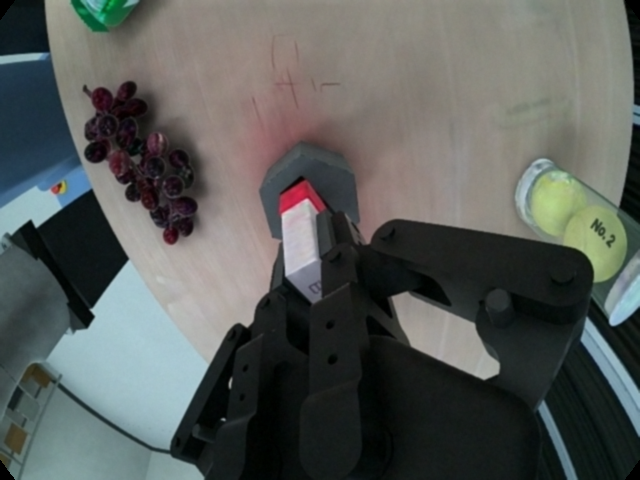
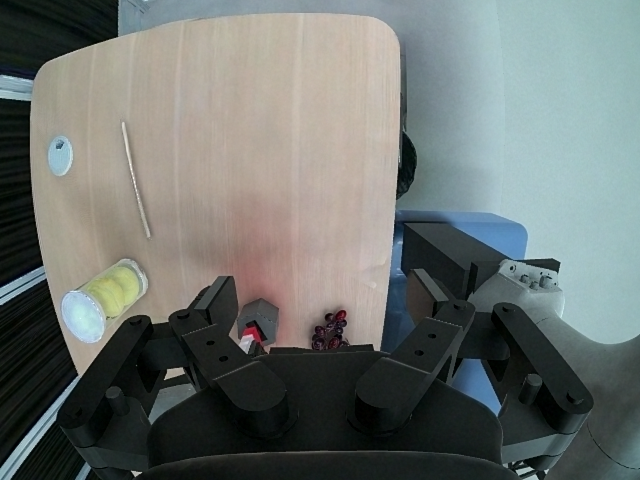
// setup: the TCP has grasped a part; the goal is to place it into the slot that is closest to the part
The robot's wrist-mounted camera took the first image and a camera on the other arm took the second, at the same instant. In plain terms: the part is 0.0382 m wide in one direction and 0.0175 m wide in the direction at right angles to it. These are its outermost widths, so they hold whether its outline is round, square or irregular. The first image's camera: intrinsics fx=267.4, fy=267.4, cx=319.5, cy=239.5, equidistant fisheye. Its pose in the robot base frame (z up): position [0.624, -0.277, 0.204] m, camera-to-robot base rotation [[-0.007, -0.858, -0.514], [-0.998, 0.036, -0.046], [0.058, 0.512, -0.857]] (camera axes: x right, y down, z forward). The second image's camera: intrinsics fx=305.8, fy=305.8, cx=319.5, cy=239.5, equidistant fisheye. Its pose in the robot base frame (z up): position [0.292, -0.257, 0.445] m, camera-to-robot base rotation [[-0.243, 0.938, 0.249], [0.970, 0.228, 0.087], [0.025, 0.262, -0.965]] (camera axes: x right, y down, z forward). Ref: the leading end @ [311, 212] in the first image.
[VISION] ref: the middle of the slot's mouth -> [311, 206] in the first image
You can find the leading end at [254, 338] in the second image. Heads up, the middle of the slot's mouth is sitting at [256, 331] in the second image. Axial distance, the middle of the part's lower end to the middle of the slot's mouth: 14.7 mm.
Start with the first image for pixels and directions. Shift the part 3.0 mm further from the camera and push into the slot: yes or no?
No. Swing the part's back end 2° to the left and 3° nearer to the camera, pivoting on its leading end. Turn it 8° anticlockwise, as seen from its back end. Then make that move, and slide it straight in.
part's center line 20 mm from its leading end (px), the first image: [314, 231]
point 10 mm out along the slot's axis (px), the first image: [311, 213]
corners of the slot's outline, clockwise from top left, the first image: [278, 194], [301, 174], [341, 219], [319, 235]
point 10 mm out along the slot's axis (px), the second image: [255, 335]
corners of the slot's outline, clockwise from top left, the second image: [244, 323], [255, 319], [268, 339], [257, 343]
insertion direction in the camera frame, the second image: [-0.02, -0.26, 0.96]
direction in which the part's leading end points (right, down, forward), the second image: [0.00, -0.20, 0.98]
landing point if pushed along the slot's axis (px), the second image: [256, 333]
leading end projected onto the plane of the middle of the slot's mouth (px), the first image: [310, 202]
